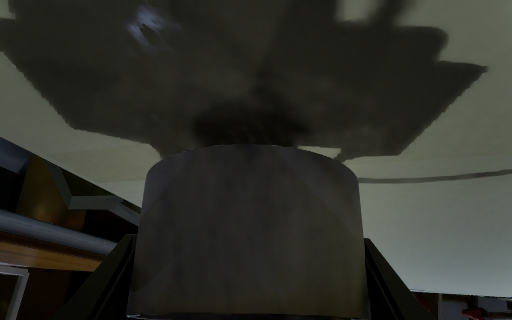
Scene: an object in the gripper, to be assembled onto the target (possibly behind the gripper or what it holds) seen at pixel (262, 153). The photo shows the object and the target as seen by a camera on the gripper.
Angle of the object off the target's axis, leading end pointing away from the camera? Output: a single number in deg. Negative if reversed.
3
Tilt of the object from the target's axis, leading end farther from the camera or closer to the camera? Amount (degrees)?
3° farther
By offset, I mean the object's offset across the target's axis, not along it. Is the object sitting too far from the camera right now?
No
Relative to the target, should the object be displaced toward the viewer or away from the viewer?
Away from the viewer
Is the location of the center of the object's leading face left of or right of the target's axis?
left
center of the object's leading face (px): (252, 189)
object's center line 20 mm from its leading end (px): (250, 239)
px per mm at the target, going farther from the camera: 0.9
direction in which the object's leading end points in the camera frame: [0.02, -0.91, 0.41]
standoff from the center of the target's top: 18 mm
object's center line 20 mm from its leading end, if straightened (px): (248, 240)
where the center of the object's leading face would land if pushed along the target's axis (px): (255, 147)
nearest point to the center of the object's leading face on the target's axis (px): (259, 194)
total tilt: 5°
